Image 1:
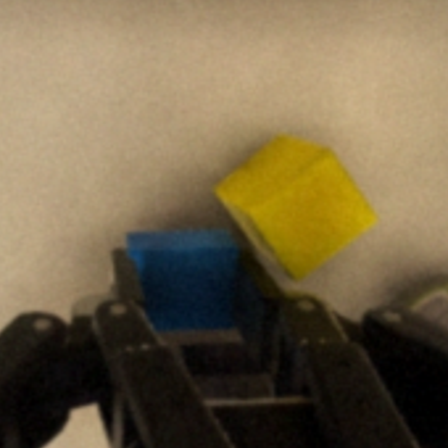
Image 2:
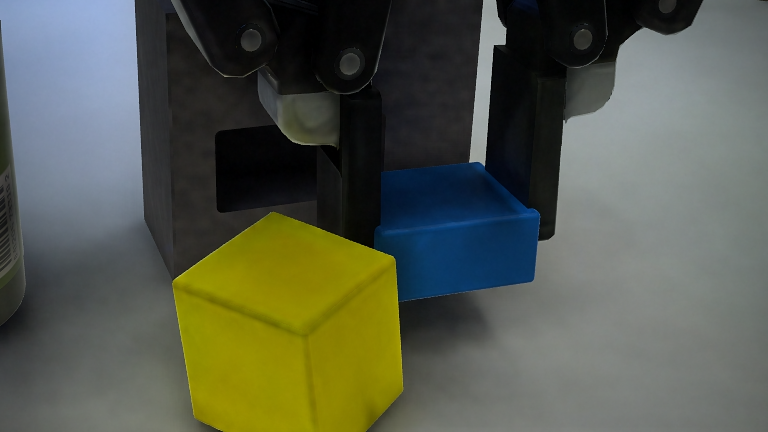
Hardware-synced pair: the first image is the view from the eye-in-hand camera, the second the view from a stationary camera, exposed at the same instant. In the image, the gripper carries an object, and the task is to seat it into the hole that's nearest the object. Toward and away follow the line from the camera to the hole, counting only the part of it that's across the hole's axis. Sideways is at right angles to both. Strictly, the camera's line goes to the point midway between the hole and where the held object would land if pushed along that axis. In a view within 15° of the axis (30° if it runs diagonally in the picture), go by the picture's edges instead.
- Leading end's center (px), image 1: [178, 318]
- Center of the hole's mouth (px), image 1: [241, 357]
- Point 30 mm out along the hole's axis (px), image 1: [244, 273]
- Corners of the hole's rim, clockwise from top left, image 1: [179, 344], [286, 340], [310, 372], [189, 377]
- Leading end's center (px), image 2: [405, 201]
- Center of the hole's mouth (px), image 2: [302, 162]
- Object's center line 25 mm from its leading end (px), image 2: [452, 249]
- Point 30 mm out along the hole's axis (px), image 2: [348, 226]
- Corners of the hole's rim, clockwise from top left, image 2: [215, 131], [386, 111], [382, 191], [216, 213]
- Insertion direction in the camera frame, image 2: [-0.36, -0.46, 0.81]
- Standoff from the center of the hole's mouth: 1.15 cm
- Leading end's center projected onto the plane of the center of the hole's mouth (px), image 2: [386, 178]
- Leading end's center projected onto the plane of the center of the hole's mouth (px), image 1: [178, 349]

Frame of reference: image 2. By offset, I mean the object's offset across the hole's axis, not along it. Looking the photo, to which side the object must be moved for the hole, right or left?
Left

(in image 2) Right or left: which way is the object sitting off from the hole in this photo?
right

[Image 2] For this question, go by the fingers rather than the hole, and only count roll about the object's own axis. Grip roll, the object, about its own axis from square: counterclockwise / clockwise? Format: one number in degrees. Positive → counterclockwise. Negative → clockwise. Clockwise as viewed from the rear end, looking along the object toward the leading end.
-1.5

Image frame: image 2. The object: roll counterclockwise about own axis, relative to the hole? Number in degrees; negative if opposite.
-1.3

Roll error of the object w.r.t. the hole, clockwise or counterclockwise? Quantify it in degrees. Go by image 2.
Clockwise, 1.3°

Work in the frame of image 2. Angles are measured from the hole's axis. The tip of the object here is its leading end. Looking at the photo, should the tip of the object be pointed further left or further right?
It should be pointed further right.

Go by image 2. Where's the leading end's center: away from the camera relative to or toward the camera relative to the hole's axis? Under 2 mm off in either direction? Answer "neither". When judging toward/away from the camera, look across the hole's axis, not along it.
Away

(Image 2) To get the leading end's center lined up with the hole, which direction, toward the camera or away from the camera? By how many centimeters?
Toward, 1.69 cm

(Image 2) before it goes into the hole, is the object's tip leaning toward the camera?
no

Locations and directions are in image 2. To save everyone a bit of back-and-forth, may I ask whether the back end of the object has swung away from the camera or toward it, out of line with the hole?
Toward

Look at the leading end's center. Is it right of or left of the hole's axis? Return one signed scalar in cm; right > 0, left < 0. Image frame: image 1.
-2.10

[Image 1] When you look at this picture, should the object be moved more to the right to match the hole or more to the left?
right
